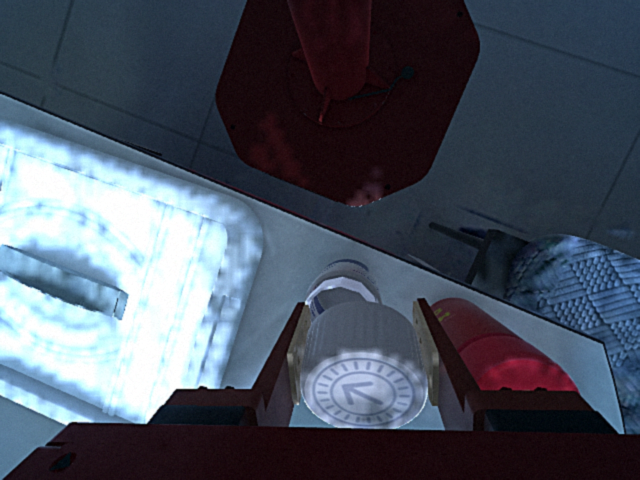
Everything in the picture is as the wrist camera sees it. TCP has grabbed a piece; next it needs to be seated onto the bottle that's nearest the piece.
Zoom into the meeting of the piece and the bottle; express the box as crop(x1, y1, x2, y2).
crop(240, 240, 480, 480)
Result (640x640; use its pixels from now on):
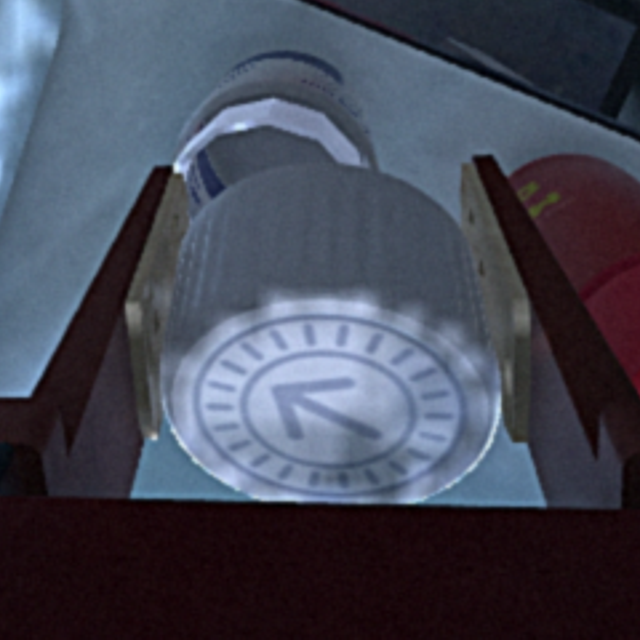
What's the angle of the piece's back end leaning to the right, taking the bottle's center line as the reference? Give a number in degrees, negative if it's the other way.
3
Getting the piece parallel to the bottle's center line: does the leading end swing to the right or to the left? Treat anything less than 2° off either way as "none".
right
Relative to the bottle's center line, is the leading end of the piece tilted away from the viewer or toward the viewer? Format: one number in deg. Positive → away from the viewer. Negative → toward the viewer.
-23
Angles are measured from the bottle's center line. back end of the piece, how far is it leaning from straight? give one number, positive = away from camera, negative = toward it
+23°
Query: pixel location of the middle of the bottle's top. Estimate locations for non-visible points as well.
(264, 224)
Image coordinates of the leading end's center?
(324, 279)
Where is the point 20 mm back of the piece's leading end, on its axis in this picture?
(326, 388)
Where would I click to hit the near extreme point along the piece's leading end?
(344, 162)
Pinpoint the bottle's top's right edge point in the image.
(372, 239)
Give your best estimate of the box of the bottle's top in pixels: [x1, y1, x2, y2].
[159, 119, 372, 327]
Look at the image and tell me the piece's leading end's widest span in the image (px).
298 px
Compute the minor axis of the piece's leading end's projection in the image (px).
218 px
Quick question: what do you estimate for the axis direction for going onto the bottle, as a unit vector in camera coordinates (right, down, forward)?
[0.13, -0.06, 0.99]
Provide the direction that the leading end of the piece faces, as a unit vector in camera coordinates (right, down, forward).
[0.10, -0.45, 0.89]
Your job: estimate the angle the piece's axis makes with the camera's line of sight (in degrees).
45°
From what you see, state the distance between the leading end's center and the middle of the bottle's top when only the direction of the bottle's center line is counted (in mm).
23.7 mm
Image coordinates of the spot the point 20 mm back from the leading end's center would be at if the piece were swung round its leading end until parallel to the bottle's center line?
(324, 337)
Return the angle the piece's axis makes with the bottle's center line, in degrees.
24°
